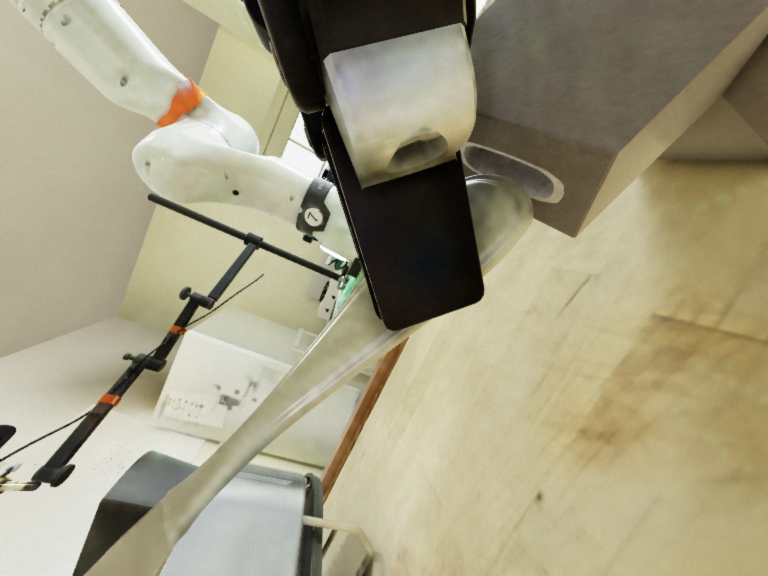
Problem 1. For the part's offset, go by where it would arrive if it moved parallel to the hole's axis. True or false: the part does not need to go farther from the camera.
False
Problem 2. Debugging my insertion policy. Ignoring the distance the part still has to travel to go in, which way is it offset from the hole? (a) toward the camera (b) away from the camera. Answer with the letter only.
a
